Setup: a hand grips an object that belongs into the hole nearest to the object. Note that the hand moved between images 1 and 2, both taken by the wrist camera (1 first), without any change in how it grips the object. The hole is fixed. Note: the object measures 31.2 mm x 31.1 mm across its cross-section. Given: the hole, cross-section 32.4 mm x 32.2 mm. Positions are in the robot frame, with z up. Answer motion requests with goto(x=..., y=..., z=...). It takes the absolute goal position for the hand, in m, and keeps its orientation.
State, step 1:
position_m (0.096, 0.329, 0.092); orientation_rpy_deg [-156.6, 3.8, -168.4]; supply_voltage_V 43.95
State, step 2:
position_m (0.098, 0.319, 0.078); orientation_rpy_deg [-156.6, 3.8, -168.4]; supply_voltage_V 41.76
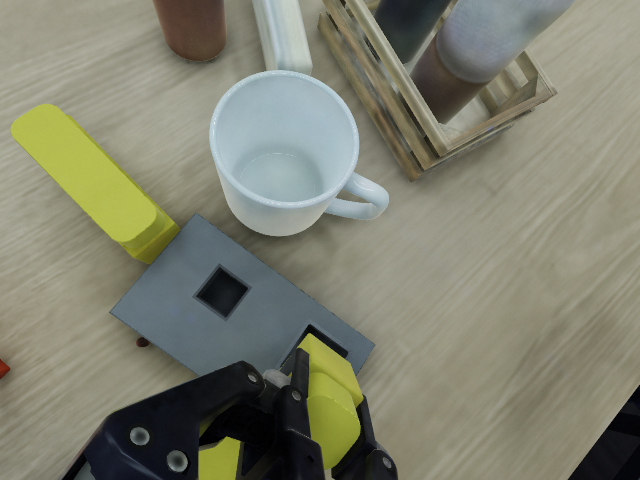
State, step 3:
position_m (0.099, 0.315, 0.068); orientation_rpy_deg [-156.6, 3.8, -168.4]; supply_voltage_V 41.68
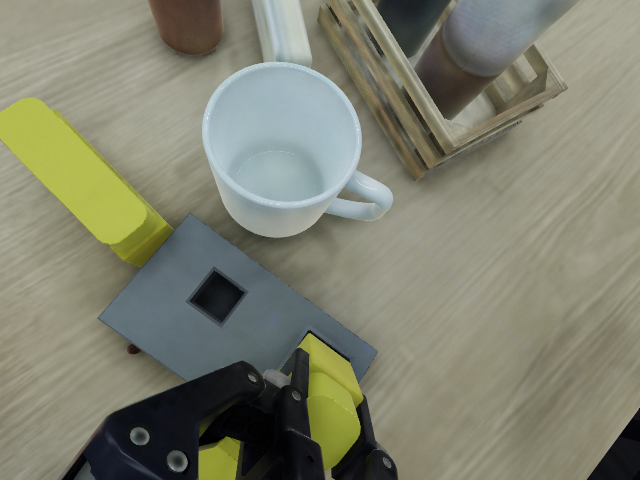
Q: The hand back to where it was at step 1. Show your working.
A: Now at (0.099, 0.315, 0.068)
Move by (-0.003, 0.014, 0.024)
x: 0.099 - 0.003 = 0.096
y: 0.315 + 0.014 = 0.329
z: 0.068 + 0.024 = 0.092
=> goto(x=0.096, y=0.329, z=0.092)
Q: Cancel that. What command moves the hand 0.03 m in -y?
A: goto(x=0.099, y=0.285, z=0.068)
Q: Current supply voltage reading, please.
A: 41.68 V
